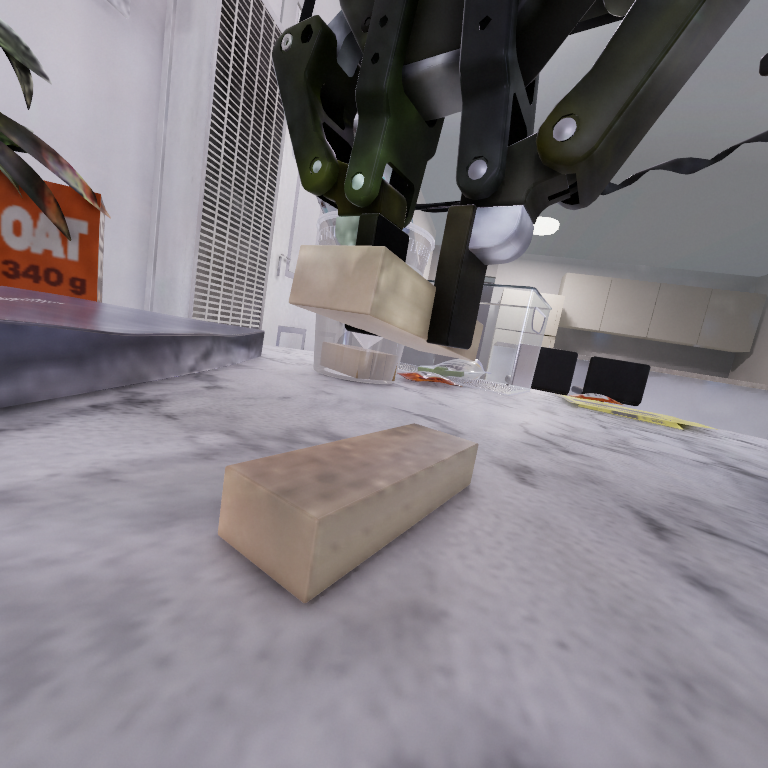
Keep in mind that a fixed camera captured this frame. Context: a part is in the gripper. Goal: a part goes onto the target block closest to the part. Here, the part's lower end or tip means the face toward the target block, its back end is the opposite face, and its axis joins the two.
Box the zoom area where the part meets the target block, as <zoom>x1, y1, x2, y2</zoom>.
<zoom>50, 300, 500, 750</zoom>
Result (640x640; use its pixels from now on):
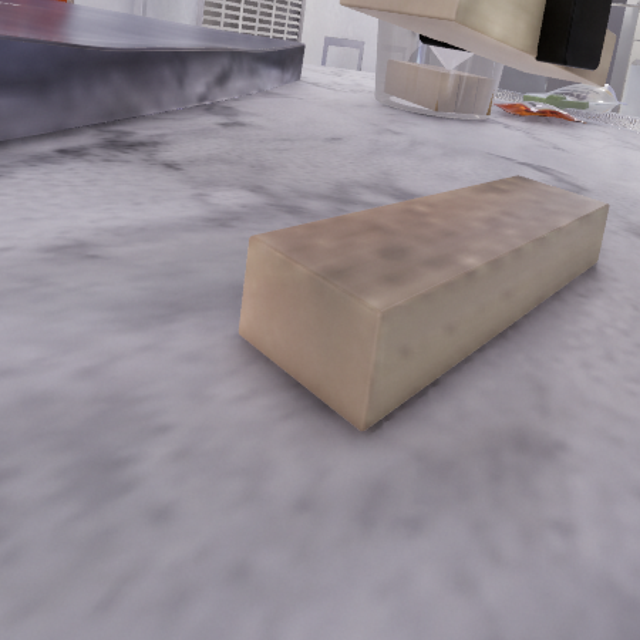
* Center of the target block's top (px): (477, 215)
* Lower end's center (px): (501, 55)
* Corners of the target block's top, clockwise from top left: (244, 234), (517, 174), (612, 204), (381, 316)
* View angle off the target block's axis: 72°
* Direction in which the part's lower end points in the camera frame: [-0.22, 0.97, 0.05]
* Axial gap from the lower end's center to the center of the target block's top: 2.95 cm
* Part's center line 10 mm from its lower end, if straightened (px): (509, 10)
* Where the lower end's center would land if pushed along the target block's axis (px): (479, 181)

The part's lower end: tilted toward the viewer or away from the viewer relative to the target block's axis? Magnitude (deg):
5° toward

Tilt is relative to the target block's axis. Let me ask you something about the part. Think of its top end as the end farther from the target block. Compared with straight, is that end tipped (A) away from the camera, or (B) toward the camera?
A

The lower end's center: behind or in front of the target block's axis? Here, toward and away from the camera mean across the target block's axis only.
Behind

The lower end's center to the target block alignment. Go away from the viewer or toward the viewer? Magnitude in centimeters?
2.42 cm toward

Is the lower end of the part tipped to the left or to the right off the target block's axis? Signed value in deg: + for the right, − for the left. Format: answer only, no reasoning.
-3

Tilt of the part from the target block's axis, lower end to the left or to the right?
Left
